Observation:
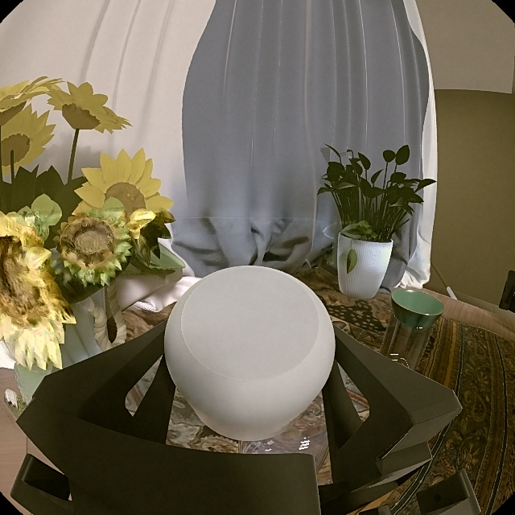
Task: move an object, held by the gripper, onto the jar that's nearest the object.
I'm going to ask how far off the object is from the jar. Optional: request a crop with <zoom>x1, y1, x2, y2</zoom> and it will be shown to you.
<zoom>120, 150, 440, 470</zoom>
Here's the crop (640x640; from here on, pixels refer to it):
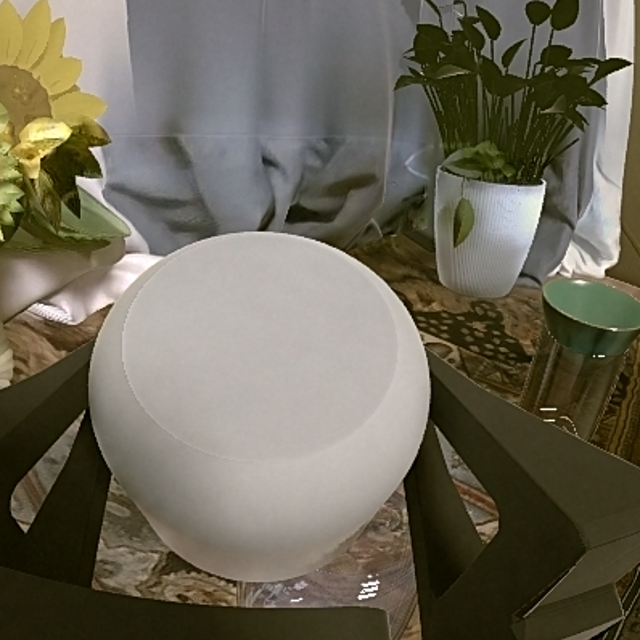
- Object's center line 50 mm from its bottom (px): (259,378)
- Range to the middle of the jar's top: 16.4 cm
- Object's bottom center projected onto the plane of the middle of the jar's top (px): (256,511)
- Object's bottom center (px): (258,461)
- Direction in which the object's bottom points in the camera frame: [-0.03, 0.75, 0.66]
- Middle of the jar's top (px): (347,505)

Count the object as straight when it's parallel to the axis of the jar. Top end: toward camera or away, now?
toward
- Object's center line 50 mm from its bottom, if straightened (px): (264,309)

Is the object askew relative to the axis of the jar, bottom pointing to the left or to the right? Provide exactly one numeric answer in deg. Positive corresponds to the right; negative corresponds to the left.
-3

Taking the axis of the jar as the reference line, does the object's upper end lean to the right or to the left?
Right
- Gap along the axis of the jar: 0.0237 m

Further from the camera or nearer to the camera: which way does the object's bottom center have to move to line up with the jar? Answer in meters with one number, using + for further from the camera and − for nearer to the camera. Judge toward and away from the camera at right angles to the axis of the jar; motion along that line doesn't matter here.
0.0068

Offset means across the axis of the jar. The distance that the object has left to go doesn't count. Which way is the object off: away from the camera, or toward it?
toward
